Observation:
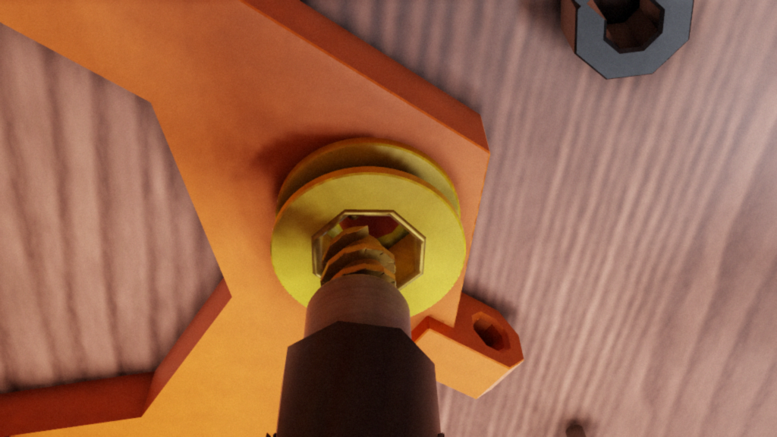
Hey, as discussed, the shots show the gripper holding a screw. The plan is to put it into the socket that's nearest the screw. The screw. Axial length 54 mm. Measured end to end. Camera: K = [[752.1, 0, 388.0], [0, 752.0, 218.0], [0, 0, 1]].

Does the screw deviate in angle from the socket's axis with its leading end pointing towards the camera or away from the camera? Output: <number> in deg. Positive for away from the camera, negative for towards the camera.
0
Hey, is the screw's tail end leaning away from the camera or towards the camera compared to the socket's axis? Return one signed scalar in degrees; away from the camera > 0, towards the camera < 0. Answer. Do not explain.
0
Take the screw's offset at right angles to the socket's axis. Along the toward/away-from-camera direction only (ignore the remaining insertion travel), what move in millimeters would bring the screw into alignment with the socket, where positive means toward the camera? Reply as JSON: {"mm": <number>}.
{"mm": -2.0}
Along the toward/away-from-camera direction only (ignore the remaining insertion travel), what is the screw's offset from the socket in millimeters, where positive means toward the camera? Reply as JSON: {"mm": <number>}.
{"mm": 2.0}
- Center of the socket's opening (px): (368, 256)
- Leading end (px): (359, 250)
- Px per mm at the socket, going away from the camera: 4.5
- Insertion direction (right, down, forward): [-0.03, -0.59, 0.80]
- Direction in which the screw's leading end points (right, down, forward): [-0.02, -0.60, 0.80]
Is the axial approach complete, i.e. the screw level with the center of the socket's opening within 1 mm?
Yes
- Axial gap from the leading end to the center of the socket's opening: 0.7 mm
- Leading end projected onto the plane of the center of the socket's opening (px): (359, 247)
